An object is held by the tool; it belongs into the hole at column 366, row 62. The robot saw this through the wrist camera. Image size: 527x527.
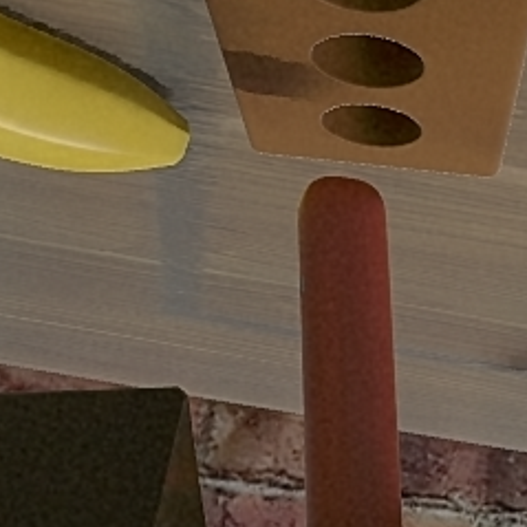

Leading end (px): (340, 183)
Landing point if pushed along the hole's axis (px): (353, 86)
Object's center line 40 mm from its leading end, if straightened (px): (306, 435)

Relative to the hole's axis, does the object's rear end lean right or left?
Right

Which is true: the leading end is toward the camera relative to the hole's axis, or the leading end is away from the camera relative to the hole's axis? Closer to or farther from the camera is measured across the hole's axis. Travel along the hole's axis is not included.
Away

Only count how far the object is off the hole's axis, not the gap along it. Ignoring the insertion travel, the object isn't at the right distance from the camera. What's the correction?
Bring it closer to the camera.
